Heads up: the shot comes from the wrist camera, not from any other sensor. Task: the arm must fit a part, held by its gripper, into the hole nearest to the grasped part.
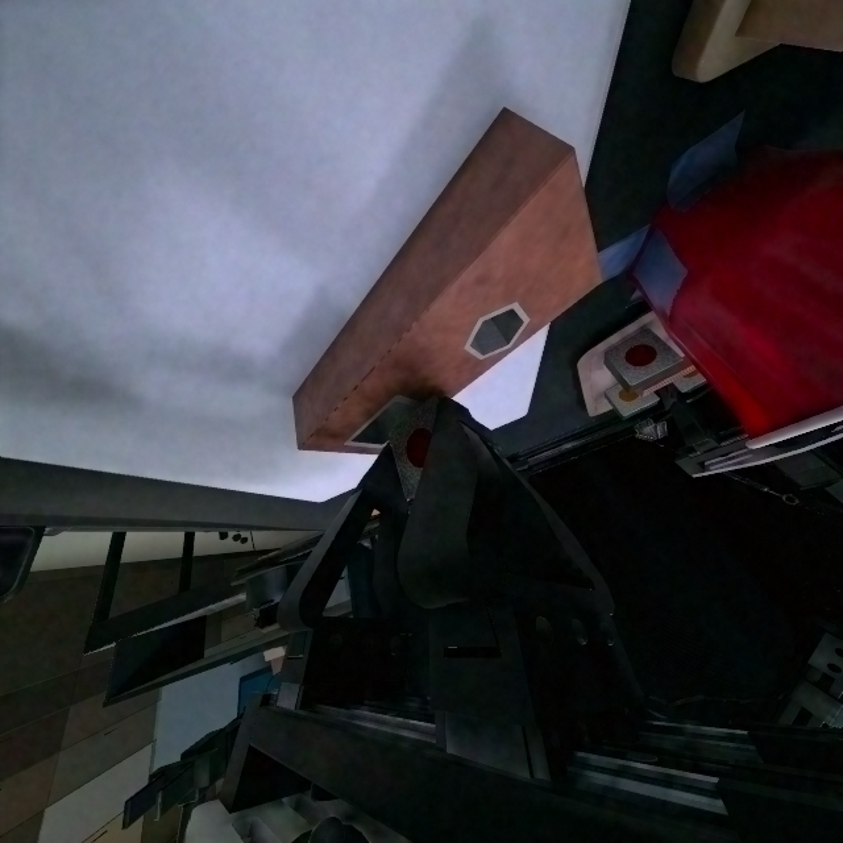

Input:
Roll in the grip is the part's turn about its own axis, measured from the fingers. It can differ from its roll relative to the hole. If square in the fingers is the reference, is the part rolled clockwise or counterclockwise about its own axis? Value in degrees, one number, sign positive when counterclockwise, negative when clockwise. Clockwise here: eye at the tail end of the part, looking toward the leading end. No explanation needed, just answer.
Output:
-3

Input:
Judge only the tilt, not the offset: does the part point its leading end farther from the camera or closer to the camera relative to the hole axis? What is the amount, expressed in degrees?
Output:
2° closer

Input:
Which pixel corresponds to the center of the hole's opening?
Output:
[388, 425]

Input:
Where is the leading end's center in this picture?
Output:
[422, 416]

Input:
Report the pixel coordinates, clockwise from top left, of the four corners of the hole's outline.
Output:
[350, 441], [394, 400], [426, 409], [382, 444]

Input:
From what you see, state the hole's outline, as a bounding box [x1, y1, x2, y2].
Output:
[350, 400, 426, 444]

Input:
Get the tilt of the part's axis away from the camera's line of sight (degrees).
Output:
64

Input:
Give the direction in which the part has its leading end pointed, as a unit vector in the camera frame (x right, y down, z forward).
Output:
[-0.33, -0.84, 0.42]

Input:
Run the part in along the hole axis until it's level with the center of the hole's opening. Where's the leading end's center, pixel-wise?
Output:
[420, 413]

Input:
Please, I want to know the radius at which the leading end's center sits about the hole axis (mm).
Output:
18.8
